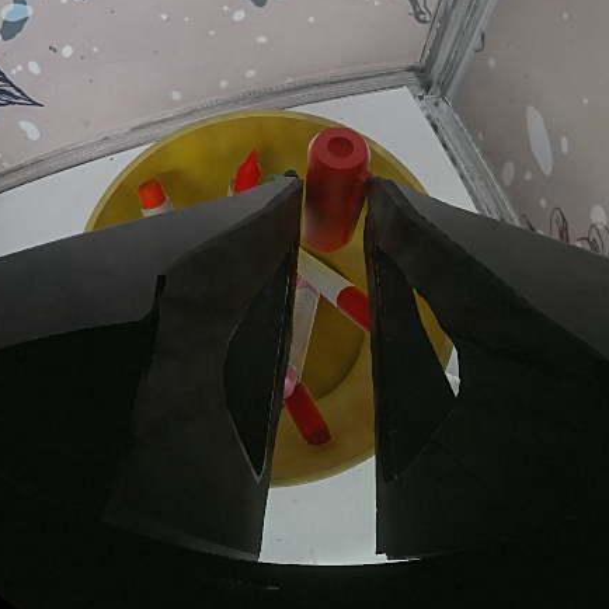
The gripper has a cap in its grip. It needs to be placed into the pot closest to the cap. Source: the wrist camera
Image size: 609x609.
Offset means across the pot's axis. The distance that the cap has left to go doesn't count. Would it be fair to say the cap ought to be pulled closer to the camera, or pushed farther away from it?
pulled
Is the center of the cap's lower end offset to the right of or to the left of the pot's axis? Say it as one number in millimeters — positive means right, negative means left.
20
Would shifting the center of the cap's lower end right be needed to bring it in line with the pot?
no
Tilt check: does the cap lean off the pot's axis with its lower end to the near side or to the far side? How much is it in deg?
3 deg to the near side
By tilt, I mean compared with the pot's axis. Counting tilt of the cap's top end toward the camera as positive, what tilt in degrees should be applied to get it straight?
3°
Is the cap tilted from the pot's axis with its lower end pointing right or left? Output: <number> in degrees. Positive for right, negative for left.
0
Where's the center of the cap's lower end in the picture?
(326, 230)
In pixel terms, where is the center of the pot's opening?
(255, 273)
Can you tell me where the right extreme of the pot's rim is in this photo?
(450, 262)
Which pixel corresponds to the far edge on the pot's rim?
(259, 113)
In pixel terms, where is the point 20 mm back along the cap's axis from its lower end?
(332, 194)
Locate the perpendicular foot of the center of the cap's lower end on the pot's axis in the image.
(254, 271)
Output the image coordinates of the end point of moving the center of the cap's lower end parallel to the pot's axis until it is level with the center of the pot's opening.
(325, 233)
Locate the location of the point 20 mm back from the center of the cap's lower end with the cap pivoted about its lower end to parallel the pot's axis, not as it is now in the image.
(333, 198)
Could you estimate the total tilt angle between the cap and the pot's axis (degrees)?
3
